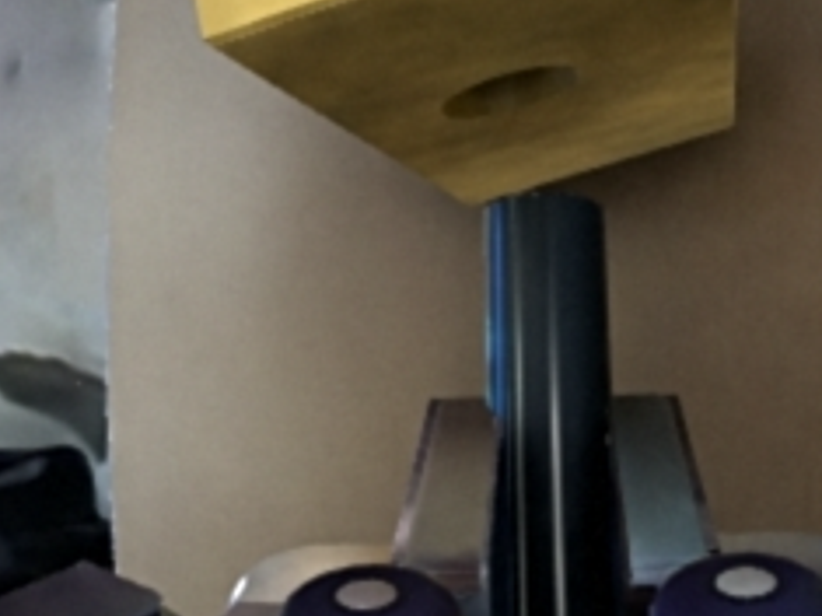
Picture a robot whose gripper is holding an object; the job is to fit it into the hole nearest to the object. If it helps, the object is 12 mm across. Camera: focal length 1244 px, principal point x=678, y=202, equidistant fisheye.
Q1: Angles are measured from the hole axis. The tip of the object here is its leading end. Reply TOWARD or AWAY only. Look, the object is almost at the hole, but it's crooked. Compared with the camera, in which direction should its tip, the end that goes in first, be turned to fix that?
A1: TOWARD

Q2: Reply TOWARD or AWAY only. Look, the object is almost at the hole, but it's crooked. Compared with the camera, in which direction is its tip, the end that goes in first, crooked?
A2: AWAY

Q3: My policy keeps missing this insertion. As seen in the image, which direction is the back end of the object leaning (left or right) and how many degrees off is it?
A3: Left, 14 degrees

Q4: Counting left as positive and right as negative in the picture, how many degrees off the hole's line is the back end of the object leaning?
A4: 14°

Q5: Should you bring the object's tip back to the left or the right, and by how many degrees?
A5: The left, 14°

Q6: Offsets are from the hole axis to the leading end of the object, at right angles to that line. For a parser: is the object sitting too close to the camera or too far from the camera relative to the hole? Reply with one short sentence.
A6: It is too close to the camera.

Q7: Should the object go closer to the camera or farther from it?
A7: Farther
